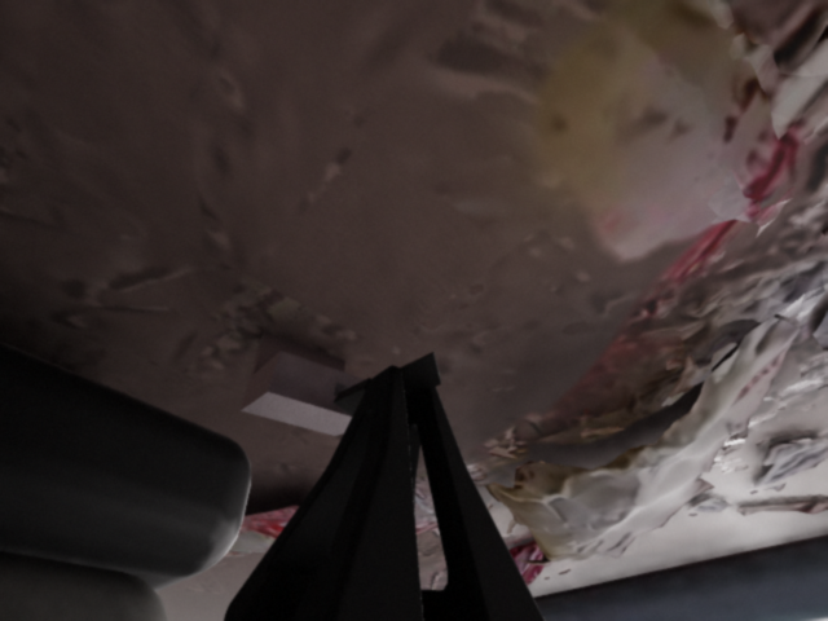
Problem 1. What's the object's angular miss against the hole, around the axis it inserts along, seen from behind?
17 degrees clockwise
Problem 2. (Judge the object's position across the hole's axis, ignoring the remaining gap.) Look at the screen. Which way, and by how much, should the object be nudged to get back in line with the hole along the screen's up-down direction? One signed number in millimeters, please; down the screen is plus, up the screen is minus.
-5.0 mm
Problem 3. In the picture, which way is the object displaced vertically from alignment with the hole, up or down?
Down
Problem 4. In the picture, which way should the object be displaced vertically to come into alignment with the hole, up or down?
Up
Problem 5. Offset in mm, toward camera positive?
6.5 mm
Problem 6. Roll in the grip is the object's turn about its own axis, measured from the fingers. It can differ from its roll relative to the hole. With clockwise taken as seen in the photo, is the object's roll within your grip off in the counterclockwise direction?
No
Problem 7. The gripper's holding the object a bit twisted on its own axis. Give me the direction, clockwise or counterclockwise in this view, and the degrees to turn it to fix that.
Counterclockwise, 15°
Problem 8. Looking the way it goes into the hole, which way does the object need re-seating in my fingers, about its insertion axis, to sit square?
Counterclockwise
